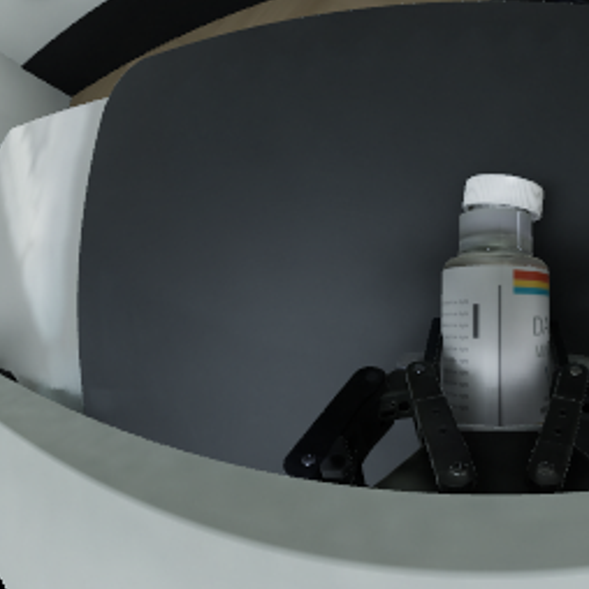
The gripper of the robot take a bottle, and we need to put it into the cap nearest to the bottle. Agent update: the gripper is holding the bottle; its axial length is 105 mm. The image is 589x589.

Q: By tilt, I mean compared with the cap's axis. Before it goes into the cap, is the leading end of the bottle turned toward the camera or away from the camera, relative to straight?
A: away

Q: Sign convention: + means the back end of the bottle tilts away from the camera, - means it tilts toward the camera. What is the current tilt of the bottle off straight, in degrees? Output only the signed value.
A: -3

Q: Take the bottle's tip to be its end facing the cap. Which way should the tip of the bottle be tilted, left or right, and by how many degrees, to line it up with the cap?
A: Right, 7 degrees

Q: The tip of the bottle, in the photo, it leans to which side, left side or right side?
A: left

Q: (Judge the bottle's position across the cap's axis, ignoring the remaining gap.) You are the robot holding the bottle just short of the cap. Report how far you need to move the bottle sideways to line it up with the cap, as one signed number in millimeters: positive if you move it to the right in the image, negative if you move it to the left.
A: +2.5 mm
